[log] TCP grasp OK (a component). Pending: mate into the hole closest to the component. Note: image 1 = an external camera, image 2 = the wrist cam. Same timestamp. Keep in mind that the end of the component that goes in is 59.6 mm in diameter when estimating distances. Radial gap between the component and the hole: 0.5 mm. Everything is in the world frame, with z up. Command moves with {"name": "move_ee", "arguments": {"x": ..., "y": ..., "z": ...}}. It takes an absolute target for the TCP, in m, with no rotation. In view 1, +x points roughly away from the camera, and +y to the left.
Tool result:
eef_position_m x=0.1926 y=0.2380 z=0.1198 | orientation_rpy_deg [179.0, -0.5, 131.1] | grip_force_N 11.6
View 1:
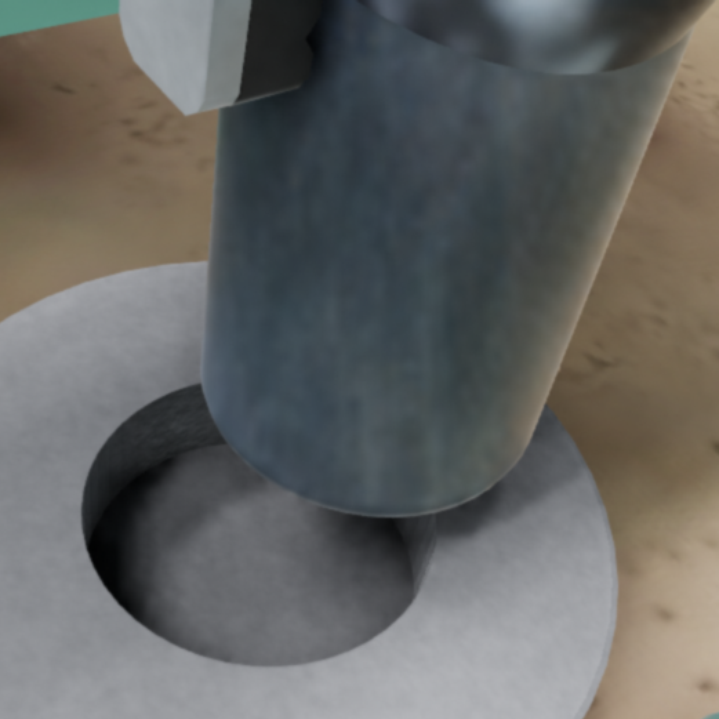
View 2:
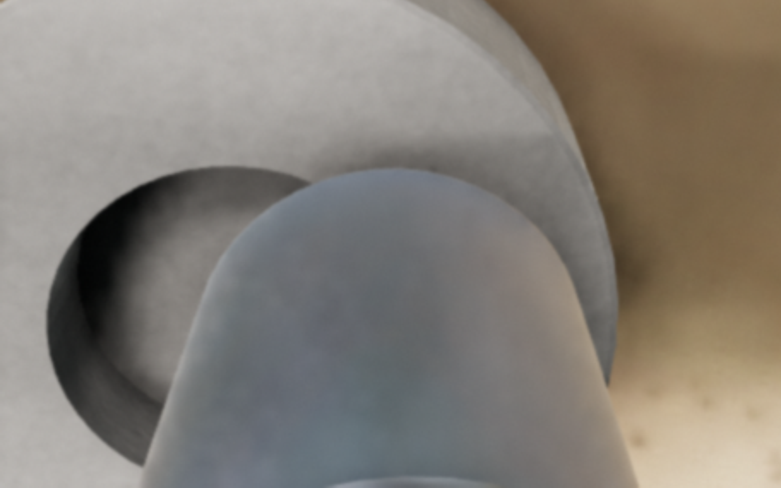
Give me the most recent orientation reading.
[179.0, -0.5, 131.1]
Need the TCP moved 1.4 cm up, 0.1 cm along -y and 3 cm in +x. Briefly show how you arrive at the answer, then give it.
Now at x=0.1926 y=0.2380 z=0.1198
Move by x=0.0300 y=-0.0010 z=0.0140
x: 0.1926 + 0.0300 = 0.2226
y: 0.2380 - 0.0010 = 0.2370
z: 0.1198 + 0.0140 = 0.1338
=> {"name": "move_ee", "arguments": {"x": 0.2226, "y": 0.2370, "z": 0.1338}}
